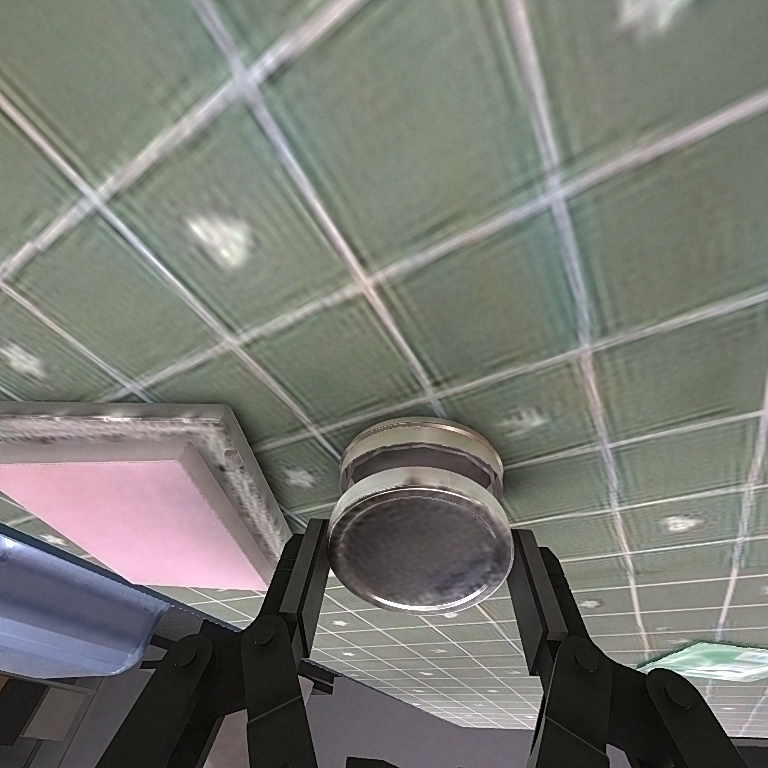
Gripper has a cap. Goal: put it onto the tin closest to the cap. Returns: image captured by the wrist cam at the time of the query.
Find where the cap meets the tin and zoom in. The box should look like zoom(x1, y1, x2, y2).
zoom(180, 300, 510, 630)
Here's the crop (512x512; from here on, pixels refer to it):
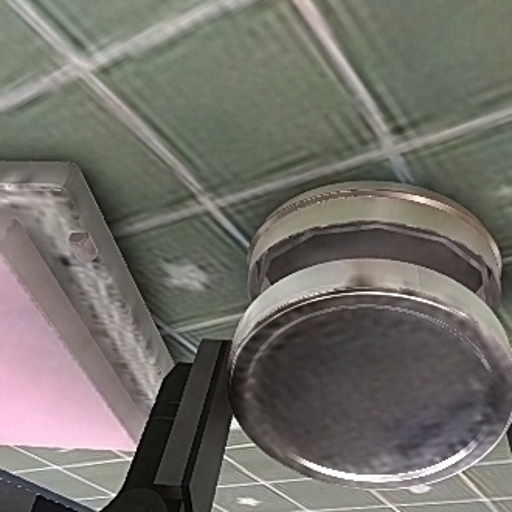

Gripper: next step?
Tilt the cap's rear end 16° away from the camera, pivoting on its leading end. Move the cap 5 mm towards the camera. Then push it straight on.
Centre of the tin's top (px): (371, 300)
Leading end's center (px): (368, 368)
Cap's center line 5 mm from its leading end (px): (369, 386)
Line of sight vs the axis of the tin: 59°
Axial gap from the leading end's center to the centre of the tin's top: 15 mm
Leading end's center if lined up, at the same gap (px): (371, 358)
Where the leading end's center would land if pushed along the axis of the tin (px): (369, 311)
